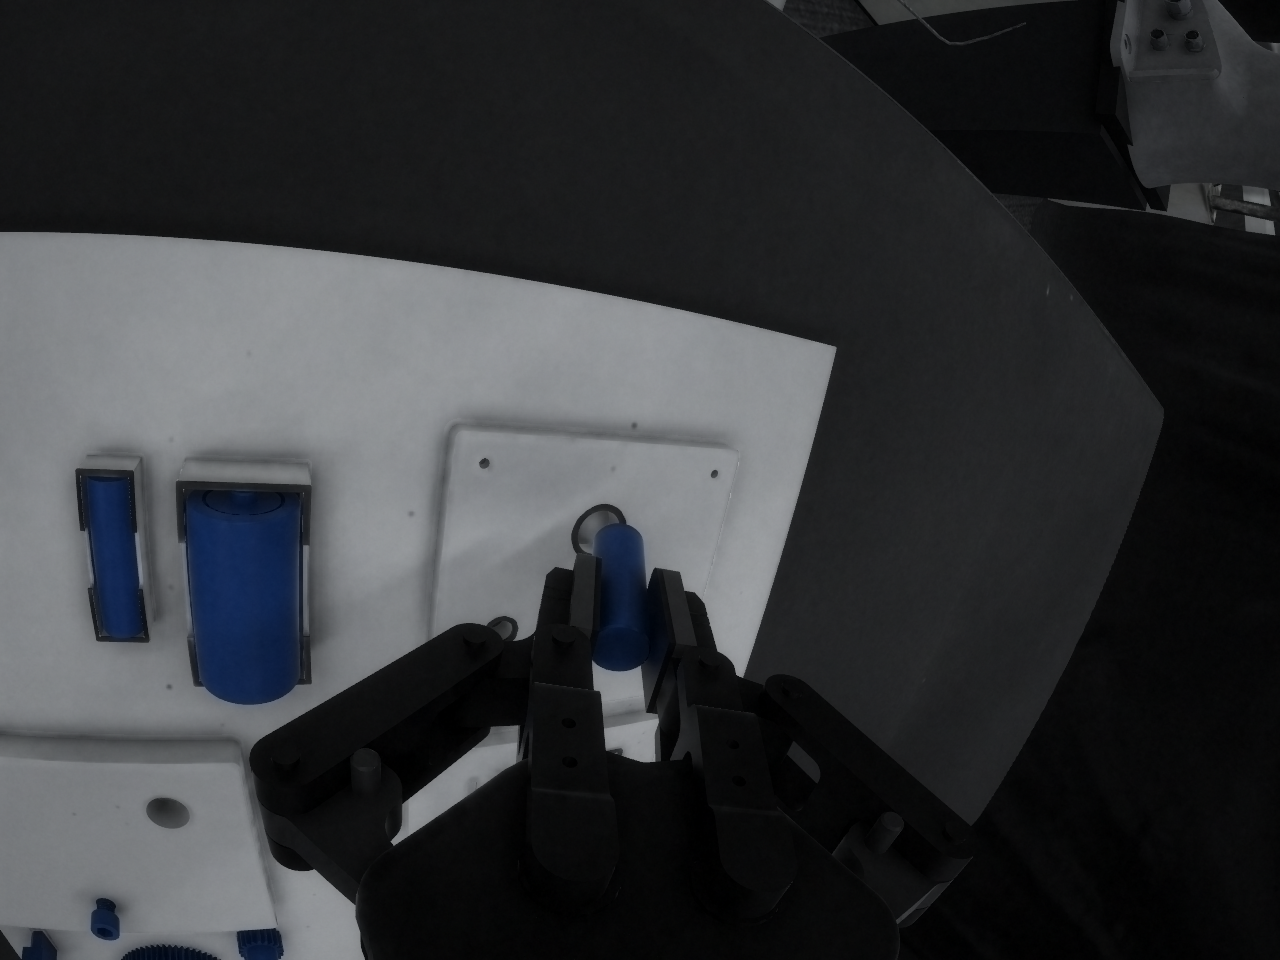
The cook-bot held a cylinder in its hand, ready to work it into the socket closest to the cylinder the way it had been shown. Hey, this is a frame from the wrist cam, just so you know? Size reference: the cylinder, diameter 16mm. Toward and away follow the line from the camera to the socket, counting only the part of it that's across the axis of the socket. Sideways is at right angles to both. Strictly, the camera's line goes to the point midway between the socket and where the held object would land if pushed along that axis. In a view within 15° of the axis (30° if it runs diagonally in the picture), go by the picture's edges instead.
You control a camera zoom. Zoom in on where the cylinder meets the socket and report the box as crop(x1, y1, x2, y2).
crop(460, 400, 790, 730)
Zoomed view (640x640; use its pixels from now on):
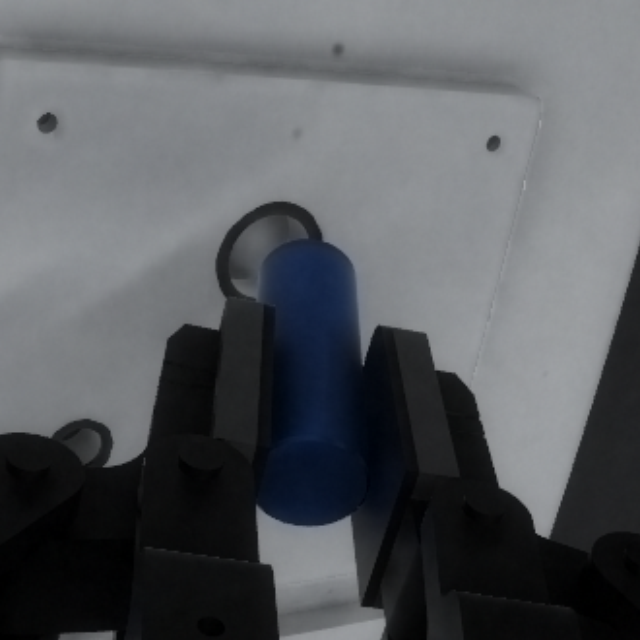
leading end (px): (307, 279)
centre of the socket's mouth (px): (270, 257)
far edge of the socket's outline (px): (297, 281)
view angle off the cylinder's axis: 32.2°
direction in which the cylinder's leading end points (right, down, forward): [-0.03, -0.45, 0.89]
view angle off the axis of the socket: 36.7°
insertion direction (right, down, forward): [-0.50, -0.33, 0.80]
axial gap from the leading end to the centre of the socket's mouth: 0.023 m
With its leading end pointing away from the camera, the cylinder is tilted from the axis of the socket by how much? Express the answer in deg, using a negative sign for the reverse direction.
15.8
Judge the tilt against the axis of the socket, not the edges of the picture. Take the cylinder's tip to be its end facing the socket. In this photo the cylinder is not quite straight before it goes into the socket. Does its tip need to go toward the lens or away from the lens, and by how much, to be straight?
Toward the lens, 15.8°
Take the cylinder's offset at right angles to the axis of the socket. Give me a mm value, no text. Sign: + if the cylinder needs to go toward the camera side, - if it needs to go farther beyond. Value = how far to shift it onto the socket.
-9
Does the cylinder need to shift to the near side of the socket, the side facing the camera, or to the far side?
far
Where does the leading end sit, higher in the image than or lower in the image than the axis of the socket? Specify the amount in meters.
0.001 m higher
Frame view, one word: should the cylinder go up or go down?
down
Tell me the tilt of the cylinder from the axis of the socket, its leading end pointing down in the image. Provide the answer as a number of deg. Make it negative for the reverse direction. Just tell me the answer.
-23.6
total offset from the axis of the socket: 0.009 m
